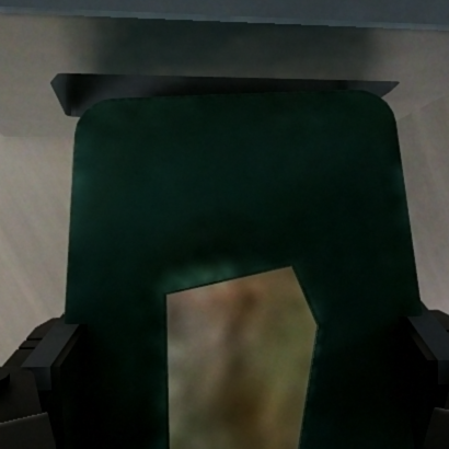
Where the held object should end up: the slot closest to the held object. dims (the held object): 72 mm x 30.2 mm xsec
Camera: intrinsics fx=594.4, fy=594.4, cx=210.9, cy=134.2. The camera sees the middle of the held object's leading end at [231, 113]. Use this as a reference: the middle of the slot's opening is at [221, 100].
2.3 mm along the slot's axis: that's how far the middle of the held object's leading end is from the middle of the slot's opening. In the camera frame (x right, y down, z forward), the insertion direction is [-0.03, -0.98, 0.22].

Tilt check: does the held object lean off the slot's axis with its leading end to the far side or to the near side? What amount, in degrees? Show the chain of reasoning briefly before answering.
If it were straight, the held object would be seen about 75° from end-on
It's seen about 67° from end-on
Its rear end leans 75 - 67 = 8° to the near side, so its leading end points to the far side
=> 8° to the far side
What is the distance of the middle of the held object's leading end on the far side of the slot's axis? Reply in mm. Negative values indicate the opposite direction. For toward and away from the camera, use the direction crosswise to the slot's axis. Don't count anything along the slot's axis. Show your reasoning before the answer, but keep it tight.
Leading end at [231, 113], slot at [221, 100]
Gap along the axis ≈ 2.3 mm
Pushed straight in, it lands at [231, 104]
Its miss has a component of 4.0 px to the far side
Scale that way ≈ 1.13 px/mm
Offset = 4.0 / 1.13 = 3.5 mm
=> 3.5
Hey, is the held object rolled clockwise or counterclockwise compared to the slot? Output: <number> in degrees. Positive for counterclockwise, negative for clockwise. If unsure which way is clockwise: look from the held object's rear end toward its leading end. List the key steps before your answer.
Across its leading end, its midline runs from [103, 119] to [363, 107]
Matched to the slot, that would run from [99, 107] to [355, 118]
So it's rolled about 13° counterclockwise
=> 13
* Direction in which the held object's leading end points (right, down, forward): [-0.02, -0.94, 0.35]
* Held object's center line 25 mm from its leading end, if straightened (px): [235, 217]
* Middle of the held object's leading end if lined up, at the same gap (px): [222, 109]
